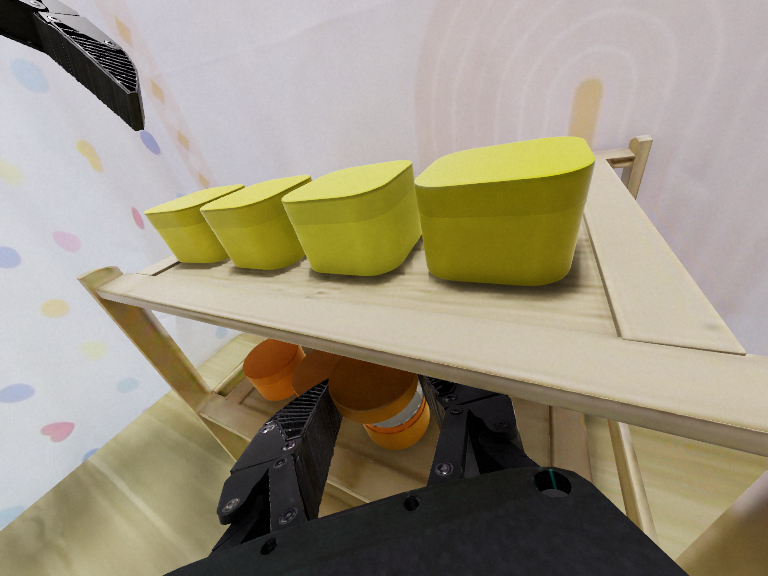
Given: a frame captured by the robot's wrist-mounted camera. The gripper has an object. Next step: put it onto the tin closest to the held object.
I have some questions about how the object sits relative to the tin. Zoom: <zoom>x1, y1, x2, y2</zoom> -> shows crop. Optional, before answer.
<zoom>270, 300, 520, 550</zoom>
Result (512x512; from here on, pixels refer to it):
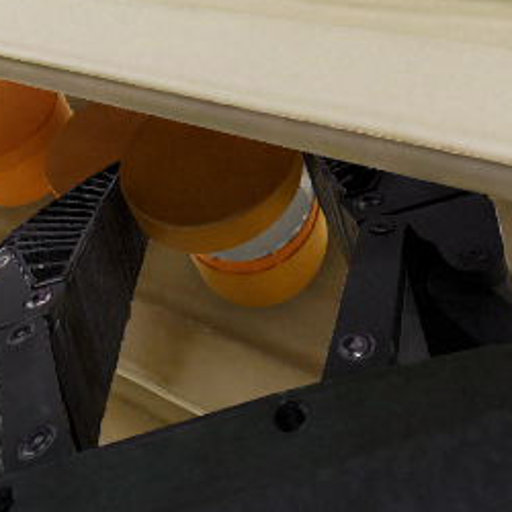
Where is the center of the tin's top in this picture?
(243, 189)
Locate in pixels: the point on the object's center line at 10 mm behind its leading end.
(207, 146)
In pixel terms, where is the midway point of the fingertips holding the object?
(219, 170)
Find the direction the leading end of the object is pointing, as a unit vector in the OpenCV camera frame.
[0.23, 0.84, 0.49]
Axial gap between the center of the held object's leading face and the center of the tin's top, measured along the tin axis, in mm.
32.9 mm
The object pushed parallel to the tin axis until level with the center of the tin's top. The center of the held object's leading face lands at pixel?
(239, 231)
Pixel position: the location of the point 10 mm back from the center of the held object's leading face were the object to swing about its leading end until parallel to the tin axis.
(207, 148)
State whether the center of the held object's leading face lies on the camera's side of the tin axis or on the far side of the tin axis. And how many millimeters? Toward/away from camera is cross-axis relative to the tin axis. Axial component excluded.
Camera's side, 13.8 mm
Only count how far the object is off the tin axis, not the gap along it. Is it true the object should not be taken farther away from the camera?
No
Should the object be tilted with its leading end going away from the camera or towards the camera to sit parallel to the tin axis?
Away
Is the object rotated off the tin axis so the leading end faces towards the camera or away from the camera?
Towards
